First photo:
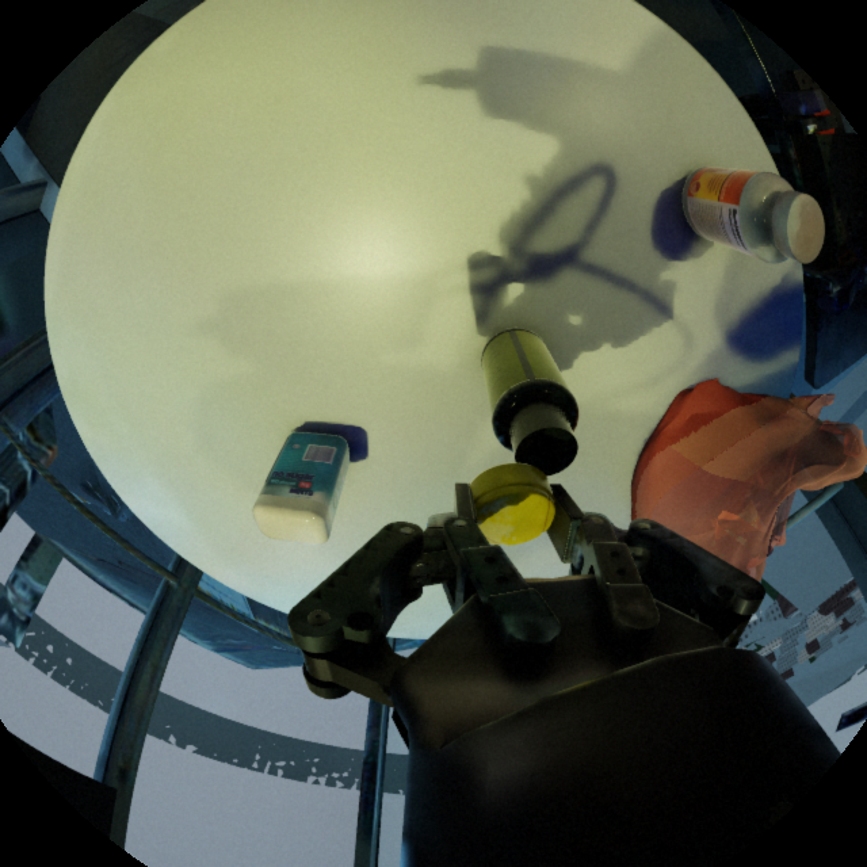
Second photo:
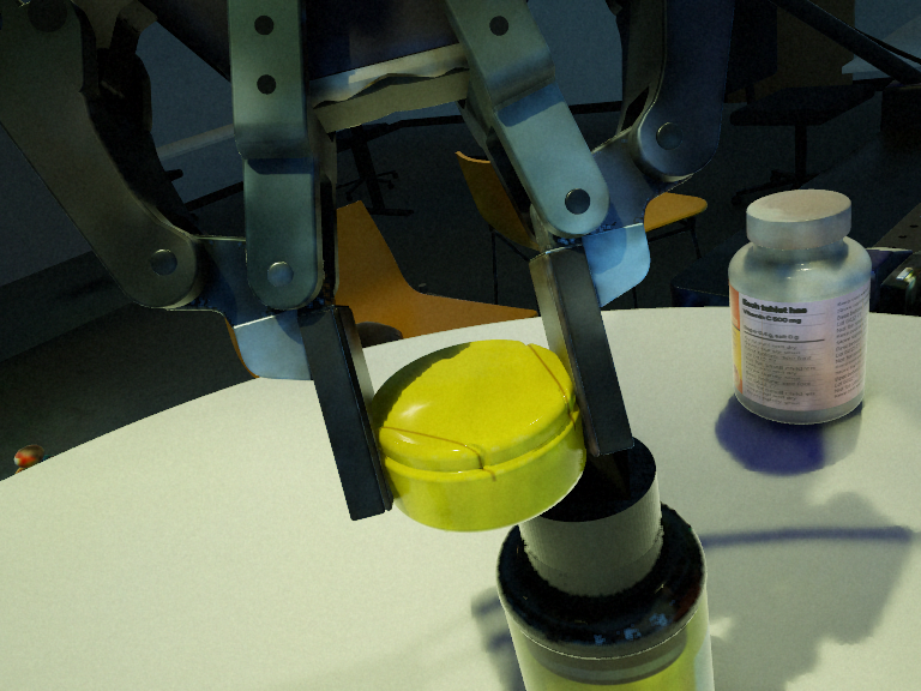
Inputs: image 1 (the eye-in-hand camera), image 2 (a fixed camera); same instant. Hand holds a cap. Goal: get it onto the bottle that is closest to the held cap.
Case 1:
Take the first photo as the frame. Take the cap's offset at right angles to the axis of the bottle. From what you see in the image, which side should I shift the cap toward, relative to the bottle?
The right
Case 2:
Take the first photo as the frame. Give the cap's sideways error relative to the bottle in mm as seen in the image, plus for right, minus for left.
-22.6 mm
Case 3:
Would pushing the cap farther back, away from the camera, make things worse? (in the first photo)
Yes
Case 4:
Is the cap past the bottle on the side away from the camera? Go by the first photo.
Yes
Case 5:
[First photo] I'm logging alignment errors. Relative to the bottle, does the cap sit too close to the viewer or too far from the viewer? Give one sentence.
It sits too far from the viewer.
